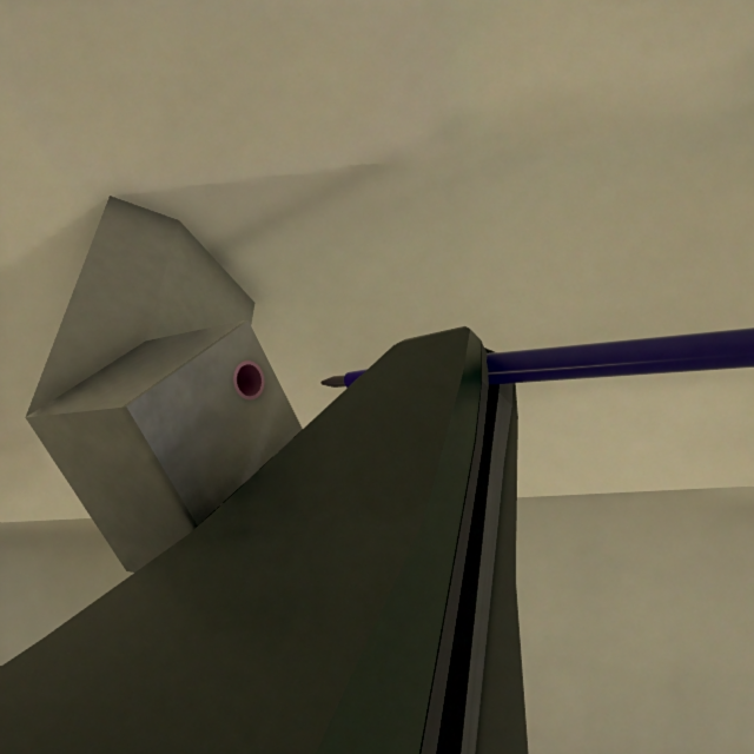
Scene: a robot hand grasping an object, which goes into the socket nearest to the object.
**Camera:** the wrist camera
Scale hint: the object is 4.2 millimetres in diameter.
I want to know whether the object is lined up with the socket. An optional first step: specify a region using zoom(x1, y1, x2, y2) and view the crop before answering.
zoom(200, 290, 360, 450)
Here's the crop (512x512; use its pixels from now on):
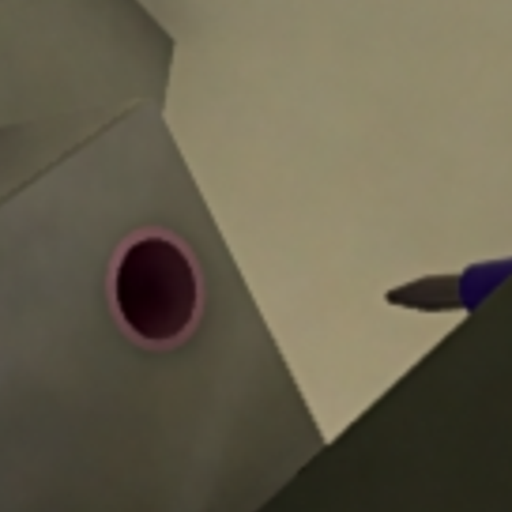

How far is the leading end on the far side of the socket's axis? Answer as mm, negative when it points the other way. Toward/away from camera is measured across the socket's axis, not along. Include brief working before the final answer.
Leading end at x=390, y=297, socket at x=156, y=289
Gap along the axis ≈ 9.5 mm
Pushed straight in, it lands at x=256, y=311
Its miss has a component of 96.6 px away from the camera
Scale that way ≈ 15.26 px/mm
Offset = 96.6 / 15.26 = 6.3 mm
Answer: 6.3

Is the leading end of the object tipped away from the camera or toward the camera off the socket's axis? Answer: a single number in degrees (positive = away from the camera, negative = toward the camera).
-2
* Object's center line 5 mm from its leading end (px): x=469, y=290
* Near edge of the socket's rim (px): x=116, y=293
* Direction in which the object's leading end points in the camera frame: [-0.79, 0.07, 0.62]
